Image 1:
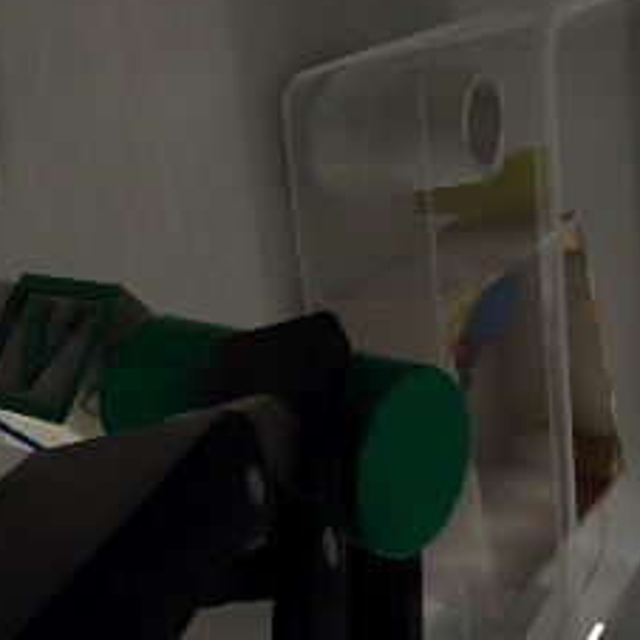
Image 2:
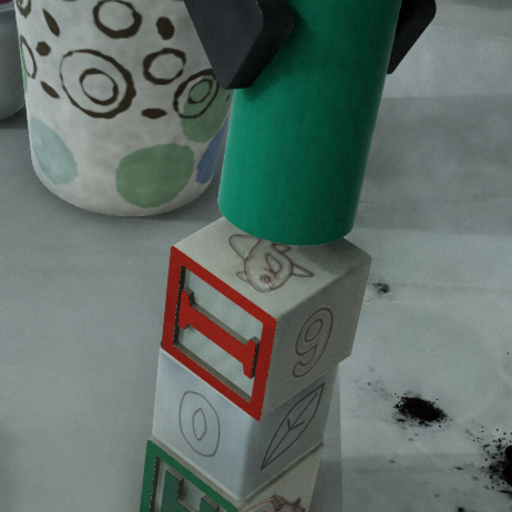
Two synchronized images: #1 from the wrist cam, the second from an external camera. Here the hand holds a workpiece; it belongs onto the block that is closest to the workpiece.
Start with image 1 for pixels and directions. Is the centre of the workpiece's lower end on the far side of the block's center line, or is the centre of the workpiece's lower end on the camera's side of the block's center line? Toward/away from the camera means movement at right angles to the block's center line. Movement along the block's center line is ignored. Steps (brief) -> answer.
Image 1: leading end at (156, 387), block at (136, 384)
Image 2: leading end at (286, 211), block at (272, 250)
Let g be the gap along the axis, d the offset away from image 1's camera, and s the offset downward in image 1
s ≈ -0.3 mm
In image 1 it looks 3.9 mm out along the axis: 0.77 g + 0.64 d = 3.9
In image 2 it looks 8.3 mm out along the axis: 0.77 g - 0.59 d + 0.23 s = 8.3
Solving: g = 8.1 mm, d = -3.6 mm
Final answer: camera's side
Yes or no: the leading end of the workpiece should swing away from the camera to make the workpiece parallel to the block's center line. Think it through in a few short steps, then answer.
Leading end at (156, 387)
50 mm back along its center line: (361, 451)
If it were straight, that would be at (391, 437)
The difference has a component of 23.7 px towards the camera
At about 2.84 px/mm, that's 23.7 / 2.84 = 8.3 mm
Its tail end leans asin(8.3 / 50) = 10° that way, so its leading end points away from the camera
Final answer: no
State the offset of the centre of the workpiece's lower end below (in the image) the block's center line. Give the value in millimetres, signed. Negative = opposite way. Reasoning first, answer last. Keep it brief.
Leading end at (156, 387), block at (136, 384)
Gap along the axis ≈ 8.0 mm
Pushed straight on, it lands at (125, 381)
Its miss has a component of 1.3 px up in the image
Scale that way ≈ 5.06 px/mm
Offset = 1.3 / 5.06 = 0.3 mm
Final answer: -0.3
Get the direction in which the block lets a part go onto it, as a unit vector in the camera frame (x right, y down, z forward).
[-0.77, -0.03, 0.64]
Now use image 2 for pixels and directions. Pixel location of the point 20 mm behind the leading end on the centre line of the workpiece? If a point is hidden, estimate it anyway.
(300, 122)
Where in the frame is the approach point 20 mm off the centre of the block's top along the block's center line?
(284, 172)
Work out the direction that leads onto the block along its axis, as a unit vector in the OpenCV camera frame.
[-0.13, 0.73, 0.67]
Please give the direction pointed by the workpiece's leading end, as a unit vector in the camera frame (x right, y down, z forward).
[-0.15, 0.84, 0.52]
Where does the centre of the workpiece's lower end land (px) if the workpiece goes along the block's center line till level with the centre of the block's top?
(281, 241)
